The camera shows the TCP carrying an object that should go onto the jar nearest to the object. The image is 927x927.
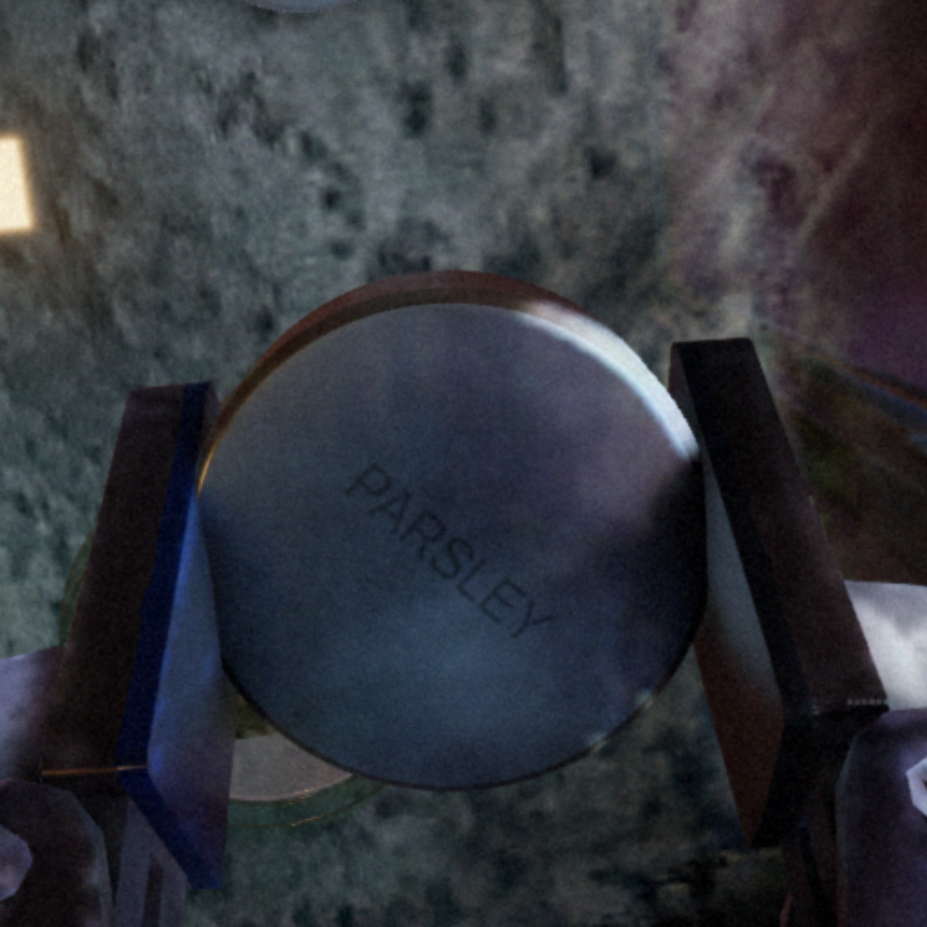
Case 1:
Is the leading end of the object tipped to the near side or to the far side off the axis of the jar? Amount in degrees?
Near side, 1.2°
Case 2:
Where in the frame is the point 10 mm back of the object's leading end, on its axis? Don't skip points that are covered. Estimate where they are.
[450, 542]
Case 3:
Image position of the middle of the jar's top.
[248, 671]
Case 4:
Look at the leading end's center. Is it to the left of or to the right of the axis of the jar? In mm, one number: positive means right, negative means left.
15.4
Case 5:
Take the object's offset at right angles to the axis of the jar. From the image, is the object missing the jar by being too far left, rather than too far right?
No
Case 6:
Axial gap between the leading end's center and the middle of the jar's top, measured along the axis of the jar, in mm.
6.2 mm
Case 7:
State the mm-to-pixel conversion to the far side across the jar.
9.0
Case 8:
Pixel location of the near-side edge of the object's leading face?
[509, 275]
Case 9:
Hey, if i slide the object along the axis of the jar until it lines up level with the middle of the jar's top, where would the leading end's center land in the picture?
[449, 487]
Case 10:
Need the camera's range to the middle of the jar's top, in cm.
11.8 cm
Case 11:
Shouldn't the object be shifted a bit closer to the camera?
No
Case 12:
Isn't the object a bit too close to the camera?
Yes
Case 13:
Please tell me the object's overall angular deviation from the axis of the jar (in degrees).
1.4°
